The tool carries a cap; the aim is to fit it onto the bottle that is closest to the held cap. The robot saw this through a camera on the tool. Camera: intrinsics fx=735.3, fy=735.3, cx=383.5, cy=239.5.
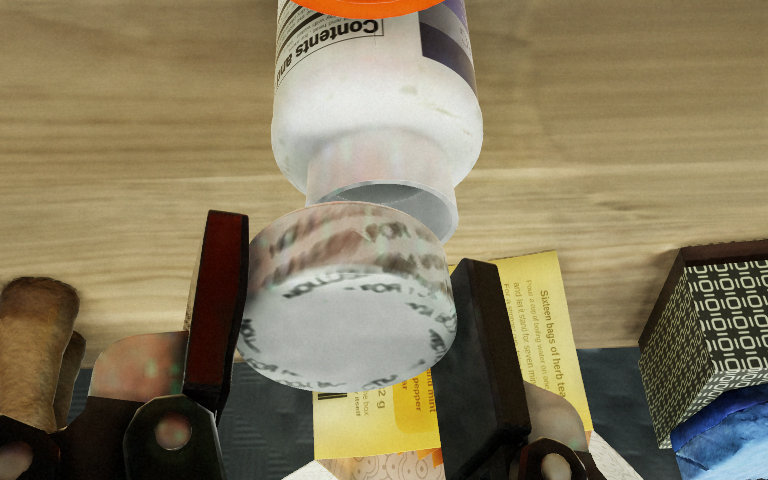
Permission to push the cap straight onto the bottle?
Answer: No. Tilt the cap's rear end 8.7 degrees further from the camera, pivoting on its leading end. Shift the cap 7.3 mm to the right and 2.5 mm further from the camera. Then slide it straight on.
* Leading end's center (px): [345, 266]
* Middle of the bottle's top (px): [381, 226]
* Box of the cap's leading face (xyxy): [243, 196, 445, 323]
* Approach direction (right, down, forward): [-0.04, -0.85, 0.53]
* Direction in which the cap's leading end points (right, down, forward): [-0.06, -0.76, 0.65]
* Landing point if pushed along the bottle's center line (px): [344, 220]
